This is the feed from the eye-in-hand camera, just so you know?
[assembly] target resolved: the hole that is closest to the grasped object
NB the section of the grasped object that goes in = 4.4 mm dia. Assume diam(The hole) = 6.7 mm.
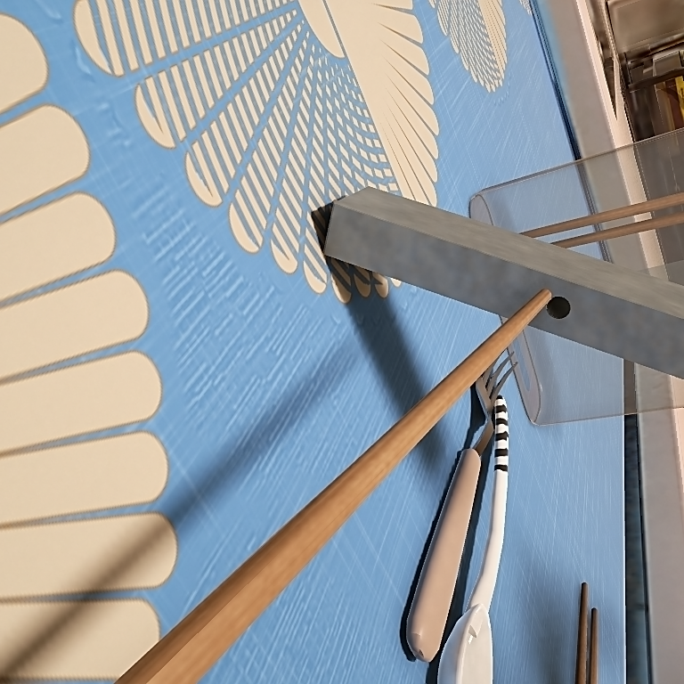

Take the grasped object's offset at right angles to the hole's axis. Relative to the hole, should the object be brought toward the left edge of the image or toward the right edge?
It should be brought toward the right edge.

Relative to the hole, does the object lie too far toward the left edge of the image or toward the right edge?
It lies too far toward the left edge.

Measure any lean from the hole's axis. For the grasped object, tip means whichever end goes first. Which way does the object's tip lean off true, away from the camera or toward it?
Toward

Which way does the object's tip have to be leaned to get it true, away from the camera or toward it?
Away

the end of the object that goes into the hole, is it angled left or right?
right

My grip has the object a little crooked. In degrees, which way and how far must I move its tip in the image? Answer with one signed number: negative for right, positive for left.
9°

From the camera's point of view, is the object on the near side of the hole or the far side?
The near side.

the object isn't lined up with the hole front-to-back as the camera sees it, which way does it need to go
back, away from the camera
